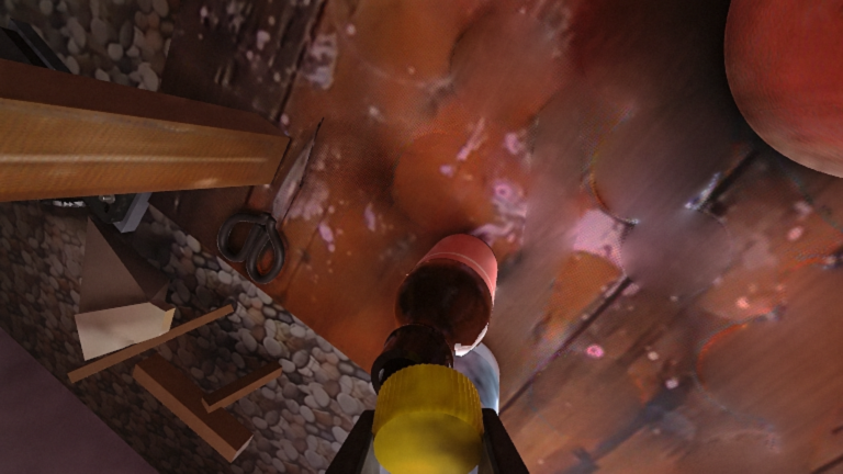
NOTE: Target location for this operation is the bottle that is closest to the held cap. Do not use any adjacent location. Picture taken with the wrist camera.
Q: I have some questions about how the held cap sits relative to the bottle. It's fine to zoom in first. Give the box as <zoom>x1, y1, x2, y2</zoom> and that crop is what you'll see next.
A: <zoom>300, 274, 500, 474</zoom>
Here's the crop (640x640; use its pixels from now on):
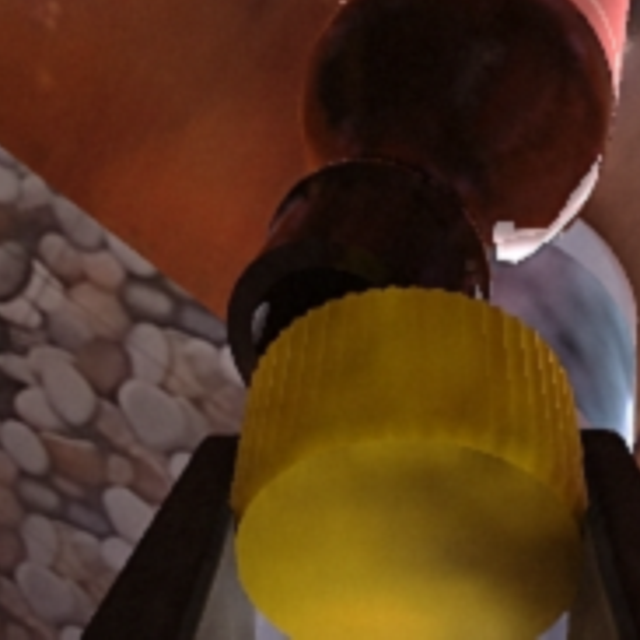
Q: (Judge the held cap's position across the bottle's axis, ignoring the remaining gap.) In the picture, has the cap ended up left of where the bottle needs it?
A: No
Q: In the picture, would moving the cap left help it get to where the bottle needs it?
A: Yes
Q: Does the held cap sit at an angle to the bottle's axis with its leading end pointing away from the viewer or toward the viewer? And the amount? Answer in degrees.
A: 4.2° toward
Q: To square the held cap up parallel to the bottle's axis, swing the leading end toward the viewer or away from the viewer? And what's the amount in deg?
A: 4.2° away
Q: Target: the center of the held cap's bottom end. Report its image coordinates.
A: (410, 410)
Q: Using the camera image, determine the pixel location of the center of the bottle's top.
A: (337, 350)
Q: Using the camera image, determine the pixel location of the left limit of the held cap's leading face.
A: (253, 372)
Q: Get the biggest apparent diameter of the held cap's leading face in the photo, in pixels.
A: 325
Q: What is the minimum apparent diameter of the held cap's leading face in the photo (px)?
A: 234
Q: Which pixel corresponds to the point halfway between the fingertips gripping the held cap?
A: (410, 471)
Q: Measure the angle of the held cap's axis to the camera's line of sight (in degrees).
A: 51.2
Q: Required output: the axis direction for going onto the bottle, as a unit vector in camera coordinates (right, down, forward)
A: [0.28, -0.21, 0.94]
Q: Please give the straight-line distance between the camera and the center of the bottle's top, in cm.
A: 11.0 cm
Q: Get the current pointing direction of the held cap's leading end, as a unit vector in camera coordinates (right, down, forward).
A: [0.03, -0.38, 0.93]
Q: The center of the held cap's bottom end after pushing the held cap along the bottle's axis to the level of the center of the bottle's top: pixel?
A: (423, 371)
